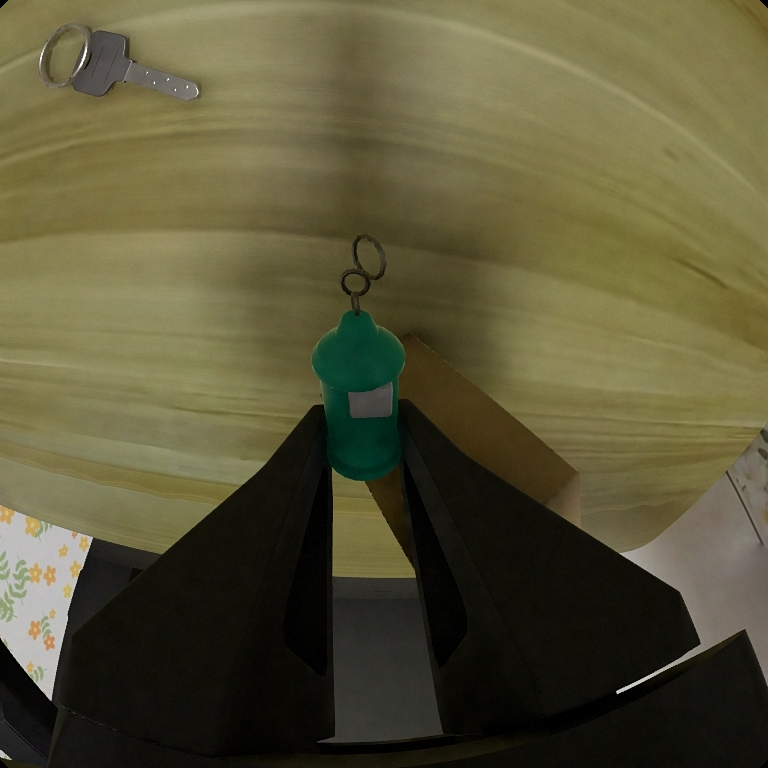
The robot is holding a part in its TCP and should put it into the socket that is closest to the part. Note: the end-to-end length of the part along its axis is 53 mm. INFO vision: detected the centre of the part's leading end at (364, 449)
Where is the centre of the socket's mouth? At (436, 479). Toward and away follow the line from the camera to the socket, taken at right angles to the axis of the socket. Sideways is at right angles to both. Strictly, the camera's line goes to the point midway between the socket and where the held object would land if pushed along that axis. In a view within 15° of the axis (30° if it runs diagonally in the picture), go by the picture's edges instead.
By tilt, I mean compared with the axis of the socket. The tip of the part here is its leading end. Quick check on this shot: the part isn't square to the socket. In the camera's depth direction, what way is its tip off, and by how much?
Away from the camera, 15°
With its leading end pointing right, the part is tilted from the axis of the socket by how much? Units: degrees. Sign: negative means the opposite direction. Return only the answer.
-21
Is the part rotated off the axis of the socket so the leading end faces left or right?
left
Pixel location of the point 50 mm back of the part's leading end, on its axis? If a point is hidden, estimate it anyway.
(353, 262)
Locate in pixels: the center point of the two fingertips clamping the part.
(362, 420)
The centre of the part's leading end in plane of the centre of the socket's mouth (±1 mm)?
no
